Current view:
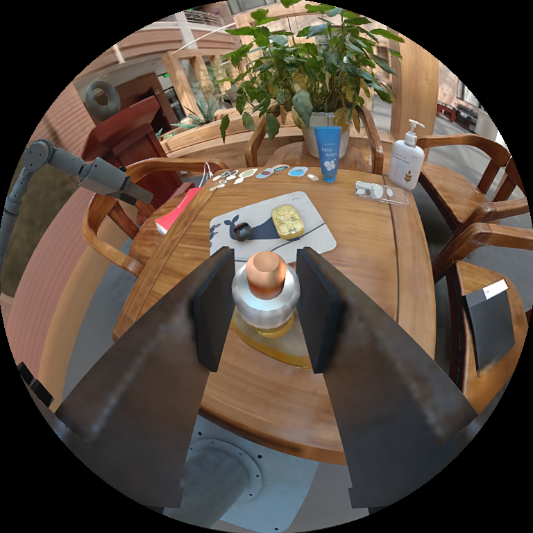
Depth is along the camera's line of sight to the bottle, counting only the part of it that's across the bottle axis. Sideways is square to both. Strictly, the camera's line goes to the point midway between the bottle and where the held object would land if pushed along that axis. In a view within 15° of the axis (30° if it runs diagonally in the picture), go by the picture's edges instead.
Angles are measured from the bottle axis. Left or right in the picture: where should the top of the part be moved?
Left
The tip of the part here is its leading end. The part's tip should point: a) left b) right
b
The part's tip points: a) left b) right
a
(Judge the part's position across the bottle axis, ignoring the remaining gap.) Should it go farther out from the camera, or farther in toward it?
Farther in toward the camera, 3.4 mm.
